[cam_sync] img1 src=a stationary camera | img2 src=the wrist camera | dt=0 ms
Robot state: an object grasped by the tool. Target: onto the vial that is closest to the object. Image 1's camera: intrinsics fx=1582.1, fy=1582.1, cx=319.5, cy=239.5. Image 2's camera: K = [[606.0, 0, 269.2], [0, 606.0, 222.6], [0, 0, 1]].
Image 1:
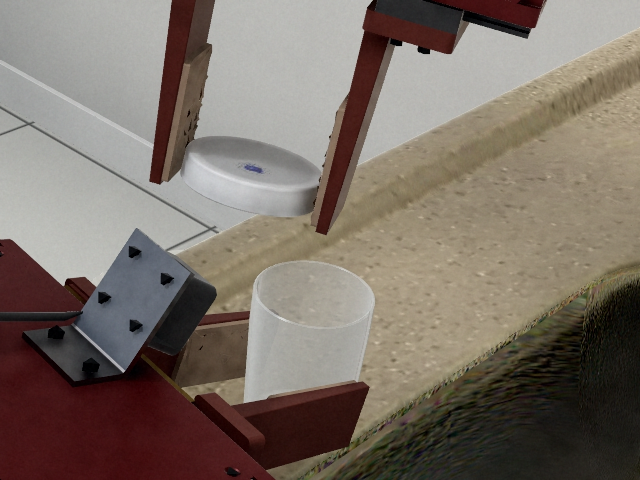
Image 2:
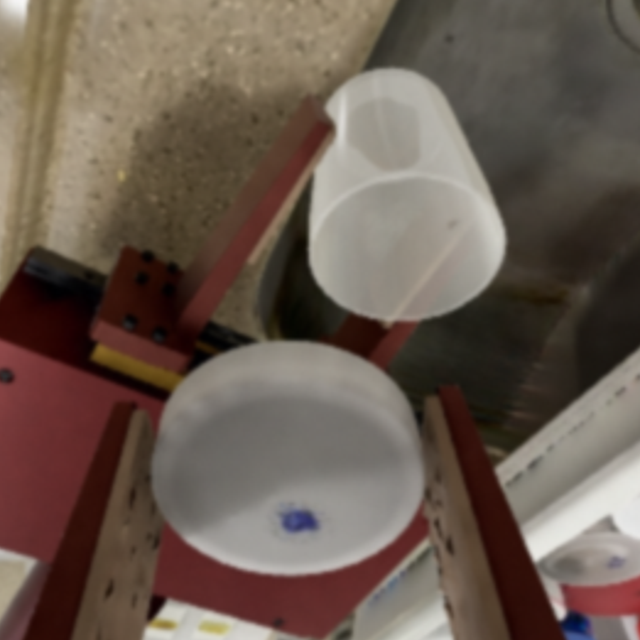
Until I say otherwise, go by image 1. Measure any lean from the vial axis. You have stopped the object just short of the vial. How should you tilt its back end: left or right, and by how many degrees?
Left, 7°
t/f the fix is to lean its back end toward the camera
true
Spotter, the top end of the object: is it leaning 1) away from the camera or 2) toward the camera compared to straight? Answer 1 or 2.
1
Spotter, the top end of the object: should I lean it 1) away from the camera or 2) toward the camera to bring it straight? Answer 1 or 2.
2
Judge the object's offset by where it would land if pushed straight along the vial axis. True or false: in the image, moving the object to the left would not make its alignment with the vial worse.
False
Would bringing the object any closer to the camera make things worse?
Yes
